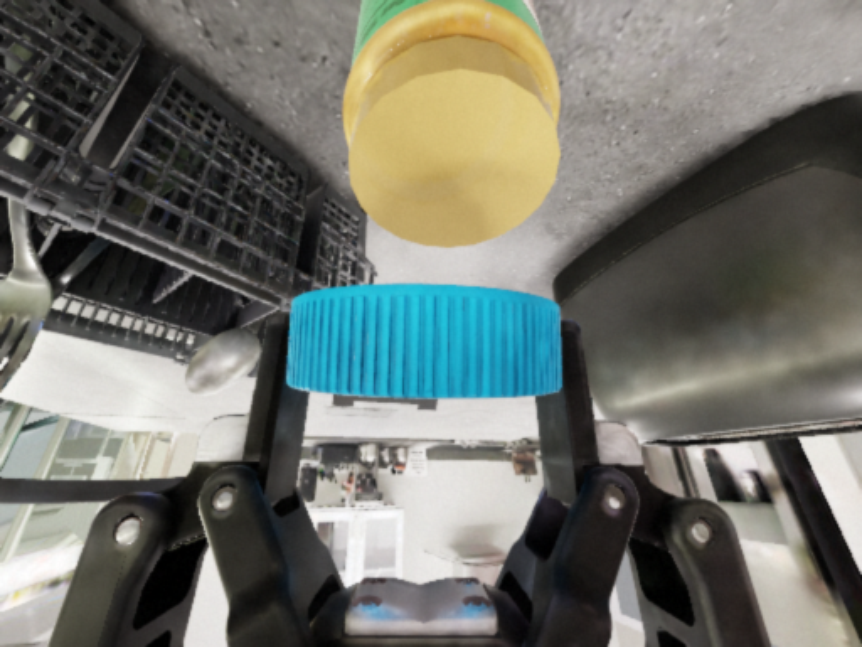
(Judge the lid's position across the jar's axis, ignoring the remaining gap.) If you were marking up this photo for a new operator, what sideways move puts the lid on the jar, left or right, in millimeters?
Right, 9.1 mm

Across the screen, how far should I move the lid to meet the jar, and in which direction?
9.1 mm to the right

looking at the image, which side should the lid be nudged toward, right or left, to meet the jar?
right

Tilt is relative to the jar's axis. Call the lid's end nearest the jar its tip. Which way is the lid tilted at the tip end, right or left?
Right

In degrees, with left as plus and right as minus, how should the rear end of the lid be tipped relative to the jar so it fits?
-2.7°

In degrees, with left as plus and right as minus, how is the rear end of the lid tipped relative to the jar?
+2.7°

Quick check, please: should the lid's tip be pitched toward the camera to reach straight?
No

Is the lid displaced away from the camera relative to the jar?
Yes

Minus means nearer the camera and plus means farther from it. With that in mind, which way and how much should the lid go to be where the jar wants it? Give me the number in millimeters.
-6.2 mm
